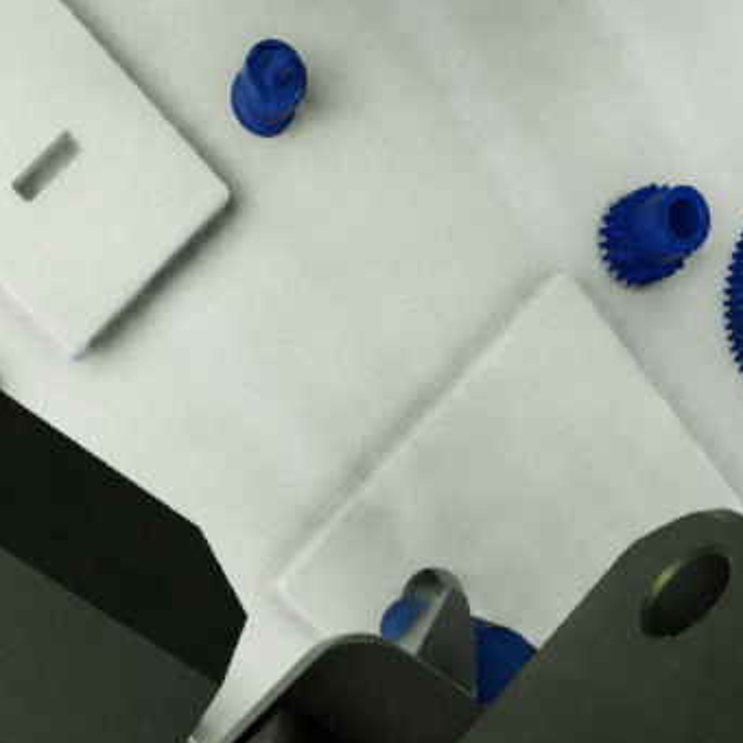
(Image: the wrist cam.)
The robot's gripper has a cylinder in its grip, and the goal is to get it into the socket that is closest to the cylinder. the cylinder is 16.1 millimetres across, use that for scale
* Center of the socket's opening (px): [433, 602]
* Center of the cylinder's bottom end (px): [411, 629]
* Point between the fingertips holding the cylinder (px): [470, 629]
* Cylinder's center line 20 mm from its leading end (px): [441, 643]
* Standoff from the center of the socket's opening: 4.5 mm
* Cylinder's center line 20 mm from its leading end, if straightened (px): [444, 640]
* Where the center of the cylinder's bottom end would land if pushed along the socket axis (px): [404, 626]
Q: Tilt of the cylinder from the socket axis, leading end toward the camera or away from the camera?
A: Away
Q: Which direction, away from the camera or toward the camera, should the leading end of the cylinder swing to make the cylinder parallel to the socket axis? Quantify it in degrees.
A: 2 degrees toward
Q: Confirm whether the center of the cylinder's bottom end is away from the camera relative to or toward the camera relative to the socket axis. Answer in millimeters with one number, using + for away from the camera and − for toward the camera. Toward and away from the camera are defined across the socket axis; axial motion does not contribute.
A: -5.5
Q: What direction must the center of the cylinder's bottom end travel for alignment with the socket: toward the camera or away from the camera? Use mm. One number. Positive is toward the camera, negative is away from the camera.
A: -5.5
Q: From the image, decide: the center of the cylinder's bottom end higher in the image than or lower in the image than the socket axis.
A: Lower
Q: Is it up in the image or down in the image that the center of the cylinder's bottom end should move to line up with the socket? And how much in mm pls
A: 7.8 mm up
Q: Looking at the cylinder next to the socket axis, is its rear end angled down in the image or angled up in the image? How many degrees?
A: 2 degrees down
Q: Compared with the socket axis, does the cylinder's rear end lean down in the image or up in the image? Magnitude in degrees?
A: 2 degrees down
